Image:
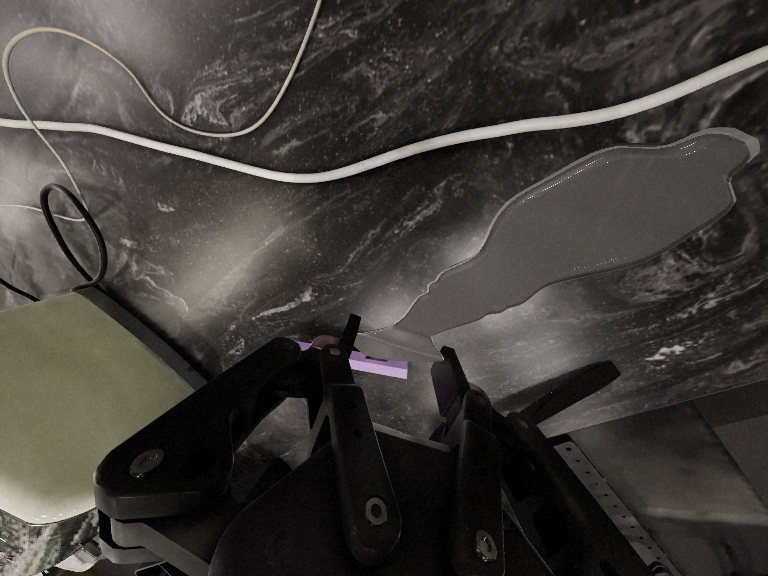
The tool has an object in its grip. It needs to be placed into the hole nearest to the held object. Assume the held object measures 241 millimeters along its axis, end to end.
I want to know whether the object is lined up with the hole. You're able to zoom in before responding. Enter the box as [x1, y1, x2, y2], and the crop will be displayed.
[320, 290, 420, 390]
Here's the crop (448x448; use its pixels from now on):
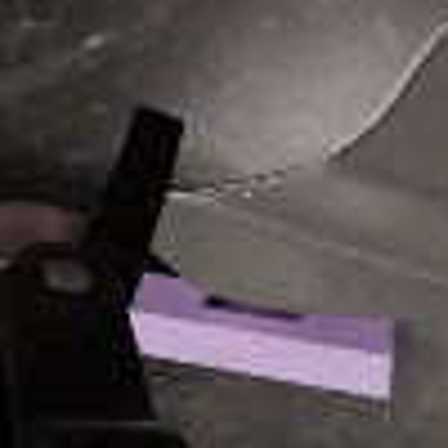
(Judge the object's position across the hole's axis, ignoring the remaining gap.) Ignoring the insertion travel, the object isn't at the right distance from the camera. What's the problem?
It's too far from the camera.
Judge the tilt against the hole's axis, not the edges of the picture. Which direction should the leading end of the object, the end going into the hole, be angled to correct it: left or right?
right
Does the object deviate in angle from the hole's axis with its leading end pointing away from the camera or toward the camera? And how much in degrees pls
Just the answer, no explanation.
Away, 19°
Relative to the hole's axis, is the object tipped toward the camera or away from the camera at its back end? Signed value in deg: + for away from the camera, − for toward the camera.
-19
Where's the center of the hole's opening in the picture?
(252, 309)
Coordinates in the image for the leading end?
(229, 297)
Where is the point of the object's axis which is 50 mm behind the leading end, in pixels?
(274, 267)
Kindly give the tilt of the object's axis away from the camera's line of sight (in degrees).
12°
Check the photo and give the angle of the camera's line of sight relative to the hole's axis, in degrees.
22°
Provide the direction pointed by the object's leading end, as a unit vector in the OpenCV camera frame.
[-0.22, 0.38, 0.90]
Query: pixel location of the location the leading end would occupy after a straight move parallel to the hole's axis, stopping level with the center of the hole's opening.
(231, 303)
